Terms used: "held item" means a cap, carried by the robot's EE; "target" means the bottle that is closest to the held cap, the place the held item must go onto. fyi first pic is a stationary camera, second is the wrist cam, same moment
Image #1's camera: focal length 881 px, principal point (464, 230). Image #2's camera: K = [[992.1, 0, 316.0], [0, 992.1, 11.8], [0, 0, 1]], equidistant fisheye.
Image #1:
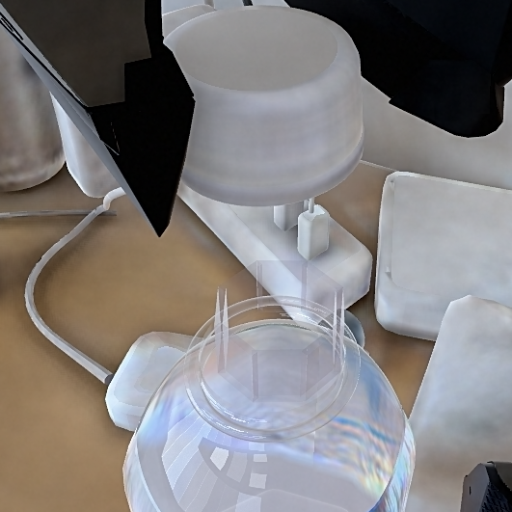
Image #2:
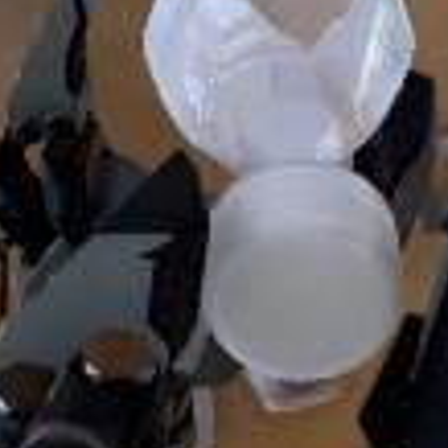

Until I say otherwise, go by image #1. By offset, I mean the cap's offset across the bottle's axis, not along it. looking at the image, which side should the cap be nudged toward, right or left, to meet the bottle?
right

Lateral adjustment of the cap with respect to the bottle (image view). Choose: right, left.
Right

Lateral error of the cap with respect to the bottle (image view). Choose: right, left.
Left

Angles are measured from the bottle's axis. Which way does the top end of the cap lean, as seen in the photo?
Left

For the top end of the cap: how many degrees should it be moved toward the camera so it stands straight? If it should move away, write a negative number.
+3°

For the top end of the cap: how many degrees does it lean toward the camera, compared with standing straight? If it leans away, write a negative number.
-3°

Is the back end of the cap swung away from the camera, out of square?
Yes

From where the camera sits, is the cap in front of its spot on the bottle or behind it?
behind
